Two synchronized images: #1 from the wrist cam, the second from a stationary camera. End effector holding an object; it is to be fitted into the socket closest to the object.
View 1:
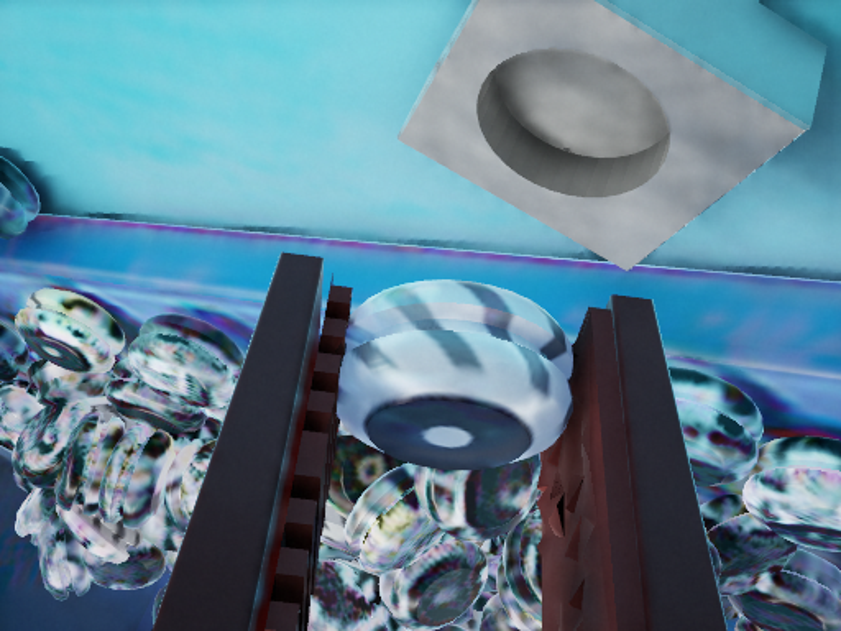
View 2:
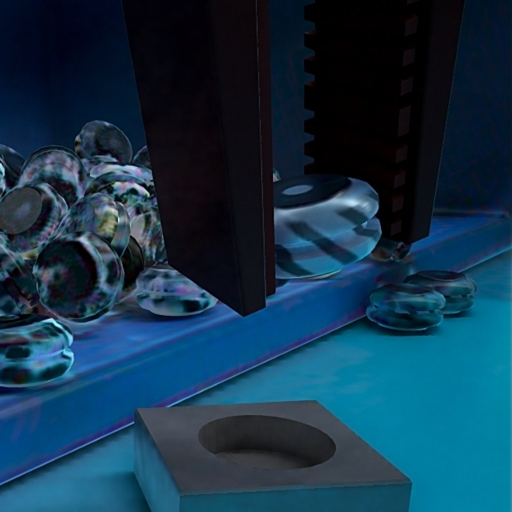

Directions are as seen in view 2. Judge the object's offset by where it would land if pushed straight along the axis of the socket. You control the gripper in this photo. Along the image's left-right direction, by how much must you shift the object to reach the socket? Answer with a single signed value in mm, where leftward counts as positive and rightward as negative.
+4.2 mm
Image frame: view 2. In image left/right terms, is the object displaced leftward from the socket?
No
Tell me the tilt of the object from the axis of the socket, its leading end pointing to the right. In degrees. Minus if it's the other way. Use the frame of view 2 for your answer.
+11
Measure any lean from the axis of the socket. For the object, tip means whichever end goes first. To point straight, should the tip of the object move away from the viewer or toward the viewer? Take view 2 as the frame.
toward
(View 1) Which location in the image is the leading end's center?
[456, 326]
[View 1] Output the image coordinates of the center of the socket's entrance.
[570, 128]
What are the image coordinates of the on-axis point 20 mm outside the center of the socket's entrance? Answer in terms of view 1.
[519, 257]
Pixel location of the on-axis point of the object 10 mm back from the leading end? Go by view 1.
[449, 418]
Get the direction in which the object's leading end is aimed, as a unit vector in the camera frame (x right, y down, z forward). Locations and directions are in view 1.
[0.09, -0.84, 0.53]
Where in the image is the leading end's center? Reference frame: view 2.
[306, 260]
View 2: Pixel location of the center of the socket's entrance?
[265, 439]
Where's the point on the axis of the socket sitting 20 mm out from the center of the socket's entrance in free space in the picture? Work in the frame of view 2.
[273, 331]
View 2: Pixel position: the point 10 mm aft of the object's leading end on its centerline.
[298, 201]
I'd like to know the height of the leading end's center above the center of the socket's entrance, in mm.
32.3 mm
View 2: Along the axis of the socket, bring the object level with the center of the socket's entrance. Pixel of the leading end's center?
[290, 443]
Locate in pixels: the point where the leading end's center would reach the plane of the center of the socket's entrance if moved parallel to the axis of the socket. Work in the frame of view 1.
[549, 103]
